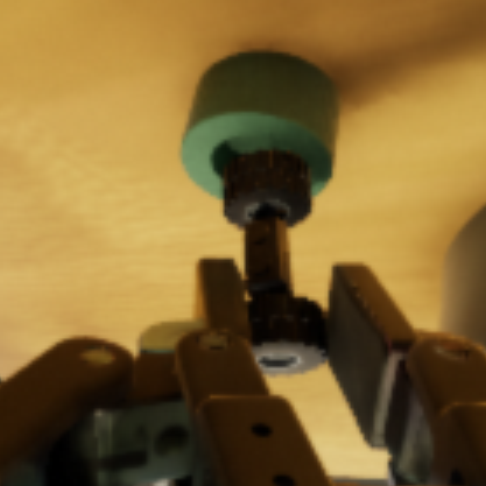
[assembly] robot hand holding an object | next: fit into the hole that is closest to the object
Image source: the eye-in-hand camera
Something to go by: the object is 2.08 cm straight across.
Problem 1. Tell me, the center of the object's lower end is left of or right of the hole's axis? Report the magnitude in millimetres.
right, 2.9 mm
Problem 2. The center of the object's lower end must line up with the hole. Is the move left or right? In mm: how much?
left, 2.9 mm
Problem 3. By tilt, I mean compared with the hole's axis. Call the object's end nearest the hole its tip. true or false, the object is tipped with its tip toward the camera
true
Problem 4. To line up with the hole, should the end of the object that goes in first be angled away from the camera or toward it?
away
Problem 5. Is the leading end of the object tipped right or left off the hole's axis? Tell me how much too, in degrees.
left, 11.9°
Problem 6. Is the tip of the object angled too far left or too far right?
Too far left
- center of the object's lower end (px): (264, 172)
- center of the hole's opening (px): (254, 164)
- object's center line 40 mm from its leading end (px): (275, 323)
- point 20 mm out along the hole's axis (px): (241, 230)
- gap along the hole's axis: 3.6 mm
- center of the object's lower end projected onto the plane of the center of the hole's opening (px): (267, 161)
